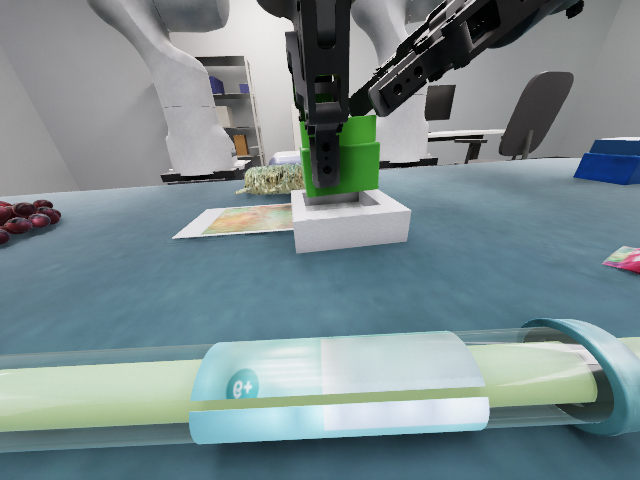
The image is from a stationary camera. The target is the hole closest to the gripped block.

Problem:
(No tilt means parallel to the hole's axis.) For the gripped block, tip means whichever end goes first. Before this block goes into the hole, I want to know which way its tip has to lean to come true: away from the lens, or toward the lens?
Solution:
Toward the lens

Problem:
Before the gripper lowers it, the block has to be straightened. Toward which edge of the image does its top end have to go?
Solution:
Right
